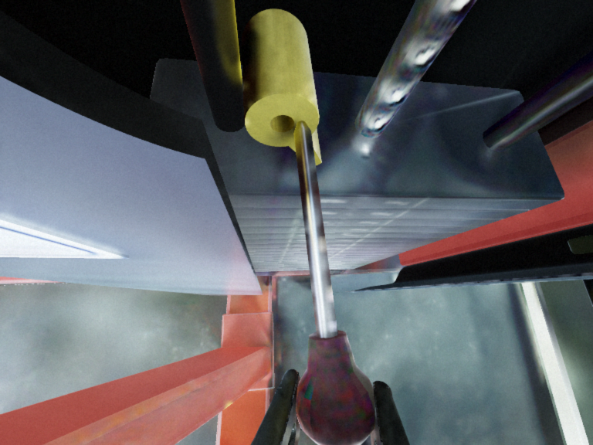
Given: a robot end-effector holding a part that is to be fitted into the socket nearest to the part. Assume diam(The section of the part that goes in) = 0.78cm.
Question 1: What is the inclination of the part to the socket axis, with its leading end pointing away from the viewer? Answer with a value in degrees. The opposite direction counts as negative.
-5
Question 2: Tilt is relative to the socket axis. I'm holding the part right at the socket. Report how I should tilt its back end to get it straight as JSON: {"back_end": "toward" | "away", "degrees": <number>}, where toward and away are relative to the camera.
{"back_end": "toward", "degrees": 5}
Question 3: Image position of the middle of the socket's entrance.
(282, 124)
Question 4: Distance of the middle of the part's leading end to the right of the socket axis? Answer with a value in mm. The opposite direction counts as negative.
+8.6
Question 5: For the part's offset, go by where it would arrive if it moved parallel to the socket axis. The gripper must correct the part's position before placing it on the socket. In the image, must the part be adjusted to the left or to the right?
To the left
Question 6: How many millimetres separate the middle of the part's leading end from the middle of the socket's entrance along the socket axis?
1.2 mm
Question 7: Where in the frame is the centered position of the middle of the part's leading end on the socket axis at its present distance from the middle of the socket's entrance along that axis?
(282, 126)
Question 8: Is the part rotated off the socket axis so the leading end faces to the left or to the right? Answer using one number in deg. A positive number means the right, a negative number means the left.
0
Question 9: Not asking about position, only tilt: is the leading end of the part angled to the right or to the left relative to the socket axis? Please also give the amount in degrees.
0°
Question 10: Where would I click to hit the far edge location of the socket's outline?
(283, 132)
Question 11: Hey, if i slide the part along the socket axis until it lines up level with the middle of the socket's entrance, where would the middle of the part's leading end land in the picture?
(301, 121)
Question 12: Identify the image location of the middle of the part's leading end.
(301, 123)
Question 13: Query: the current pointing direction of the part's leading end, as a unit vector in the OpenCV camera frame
[-0.10, -0.97, 0.21]
